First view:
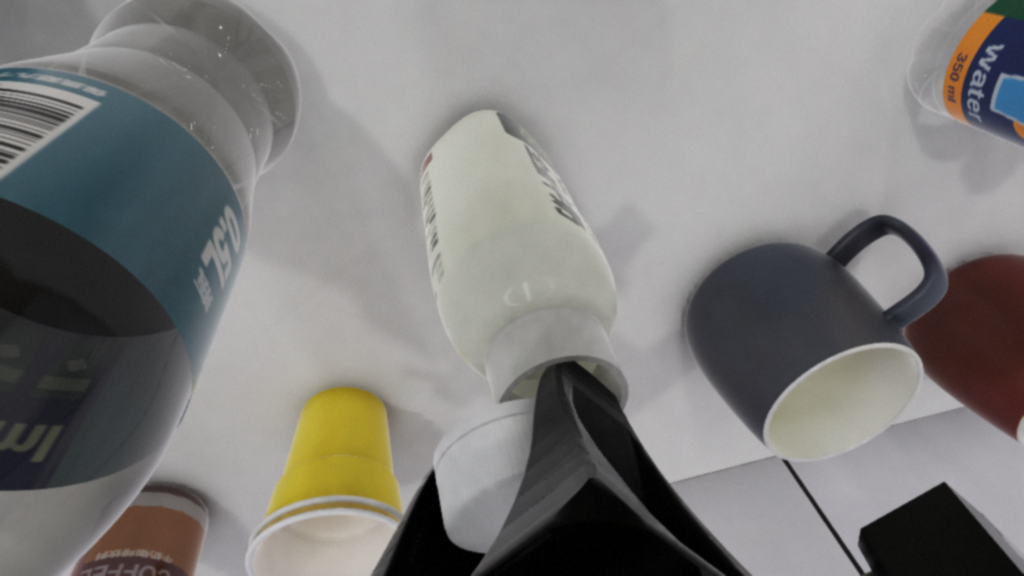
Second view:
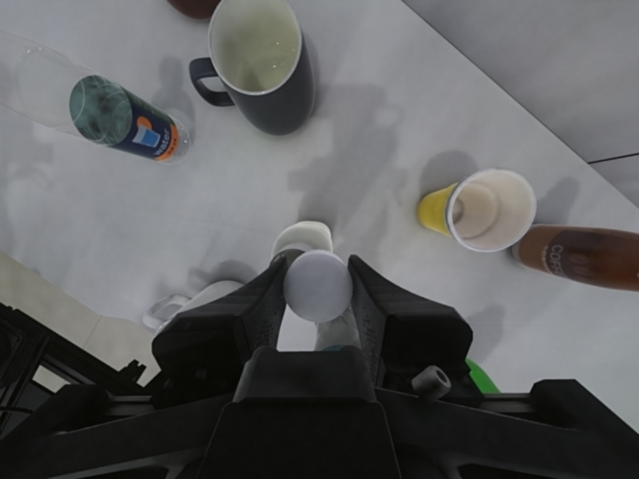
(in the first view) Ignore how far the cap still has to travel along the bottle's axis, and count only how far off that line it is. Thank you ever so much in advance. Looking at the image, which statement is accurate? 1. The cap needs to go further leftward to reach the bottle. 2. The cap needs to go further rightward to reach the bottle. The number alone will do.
2

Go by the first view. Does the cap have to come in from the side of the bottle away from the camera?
Yes

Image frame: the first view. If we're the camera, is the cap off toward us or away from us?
away from us

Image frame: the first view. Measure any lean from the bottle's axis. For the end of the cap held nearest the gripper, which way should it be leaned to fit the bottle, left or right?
left

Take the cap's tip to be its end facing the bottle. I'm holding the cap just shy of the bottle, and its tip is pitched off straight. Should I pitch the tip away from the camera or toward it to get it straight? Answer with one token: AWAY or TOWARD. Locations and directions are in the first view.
AWAY
